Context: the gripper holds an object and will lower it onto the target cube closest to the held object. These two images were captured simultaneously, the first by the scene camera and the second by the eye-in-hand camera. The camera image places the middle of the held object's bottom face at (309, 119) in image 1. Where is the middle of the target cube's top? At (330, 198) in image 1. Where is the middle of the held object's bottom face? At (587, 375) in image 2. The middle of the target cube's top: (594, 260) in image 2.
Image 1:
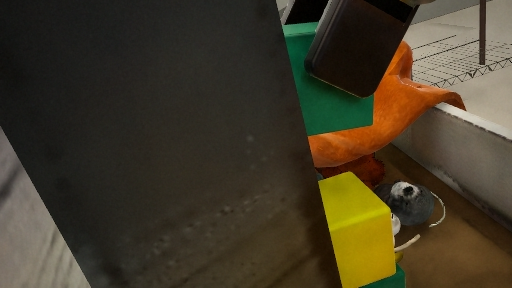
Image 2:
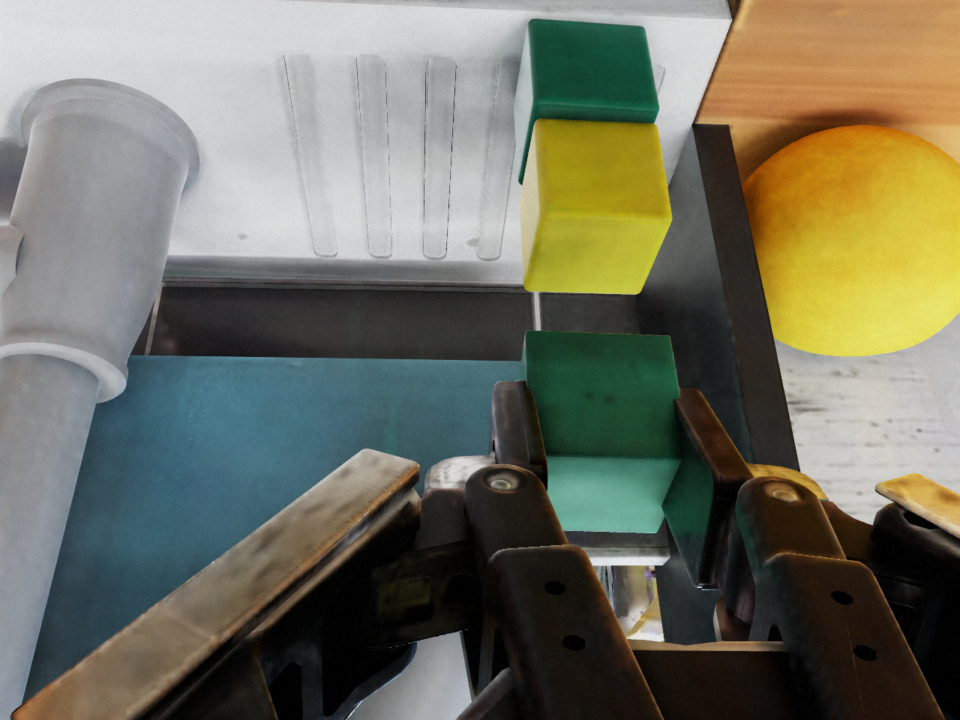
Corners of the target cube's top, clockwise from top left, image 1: (278, 192), (350, 168), (391, 206), (306, 236)
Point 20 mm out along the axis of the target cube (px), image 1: (321, 148)
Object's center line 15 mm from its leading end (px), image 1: (308, 74)
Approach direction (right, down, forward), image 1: [0.22, 0.88, 0.42]
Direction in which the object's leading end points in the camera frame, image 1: [0.07, 0.93, 0.36]
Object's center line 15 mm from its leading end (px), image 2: (592, 434)
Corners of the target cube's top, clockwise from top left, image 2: (540, 217), (674, 222), (640, 297), (523, 294)
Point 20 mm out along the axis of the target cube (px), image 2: (602, 335)
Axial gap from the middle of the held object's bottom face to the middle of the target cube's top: 29.5 mm
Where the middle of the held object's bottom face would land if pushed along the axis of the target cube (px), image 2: (576, 262)
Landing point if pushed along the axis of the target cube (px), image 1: (323, 194)
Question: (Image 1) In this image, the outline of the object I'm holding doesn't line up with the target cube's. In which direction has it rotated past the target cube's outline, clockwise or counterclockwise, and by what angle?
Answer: Counterclockwise, 2°.
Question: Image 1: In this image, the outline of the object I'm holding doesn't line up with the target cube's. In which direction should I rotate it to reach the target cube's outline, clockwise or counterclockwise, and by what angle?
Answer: Clockwise, 2°.
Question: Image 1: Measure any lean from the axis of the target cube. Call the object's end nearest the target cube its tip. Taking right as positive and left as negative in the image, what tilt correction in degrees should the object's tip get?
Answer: 8°
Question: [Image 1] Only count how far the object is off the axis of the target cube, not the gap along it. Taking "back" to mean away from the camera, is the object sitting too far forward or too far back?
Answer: too far back
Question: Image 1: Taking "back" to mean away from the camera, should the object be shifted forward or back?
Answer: forward
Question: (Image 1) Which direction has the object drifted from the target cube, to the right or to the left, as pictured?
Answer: It has drifted to the left.
